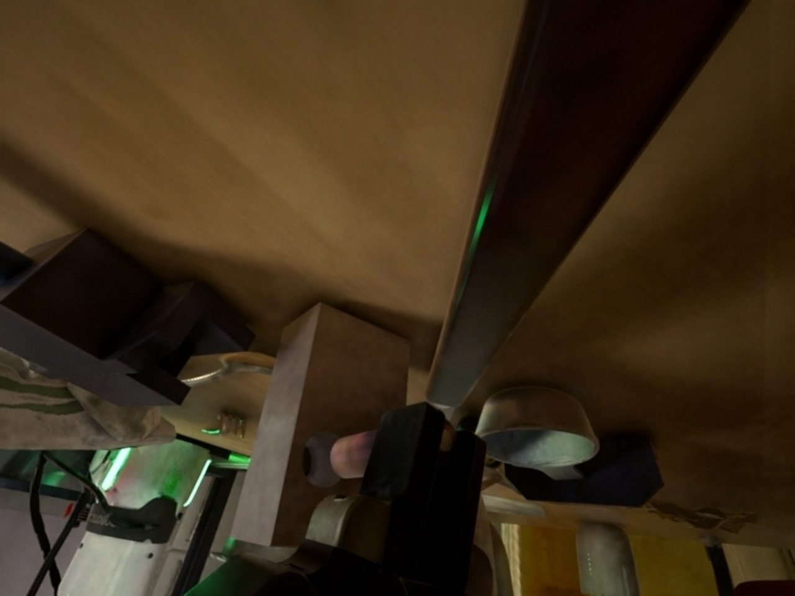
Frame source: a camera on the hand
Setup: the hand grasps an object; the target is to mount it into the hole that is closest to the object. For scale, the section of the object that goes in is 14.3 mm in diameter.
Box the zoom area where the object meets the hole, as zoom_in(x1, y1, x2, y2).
zoom_in(270, 400, 370, 500)
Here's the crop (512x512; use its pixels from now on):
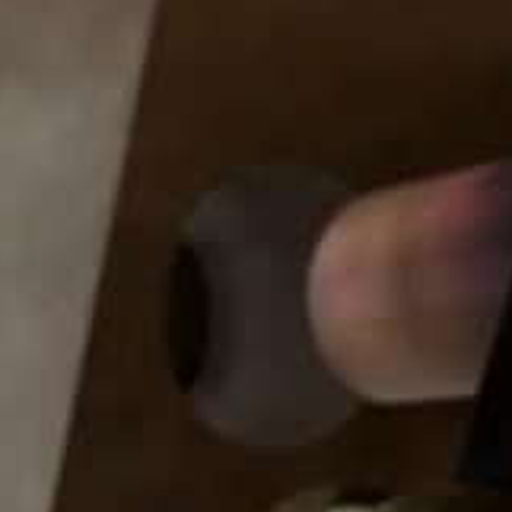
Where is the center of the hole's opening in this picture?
[283, 301]
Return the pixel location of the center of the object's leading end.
[389, 293]
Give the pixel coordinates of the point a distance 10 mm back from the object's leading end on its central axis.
[468, 280]
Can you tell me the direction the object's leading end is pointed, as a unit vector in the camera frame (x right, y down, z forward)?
[-0.64, 0.38, 0.67]
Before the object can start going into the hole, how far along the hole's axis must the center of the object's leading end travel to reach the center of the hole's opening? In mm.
11.1 mm
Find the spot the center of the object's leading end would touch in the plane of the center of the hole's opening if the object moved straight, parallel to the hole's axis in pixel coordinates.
[310, 304]
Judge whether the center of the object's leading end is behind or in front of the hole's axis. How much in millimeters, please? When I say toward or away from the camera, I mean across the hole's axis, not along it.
2.2 mm behind
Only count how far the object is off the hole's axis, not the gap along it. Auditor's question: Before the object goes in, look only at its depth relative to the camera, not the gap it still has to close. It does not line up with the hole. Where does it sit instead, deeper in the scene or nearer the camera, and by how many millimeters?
Deeper in the scene, 2.2 mm
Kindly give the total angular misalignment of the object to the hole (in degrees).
1
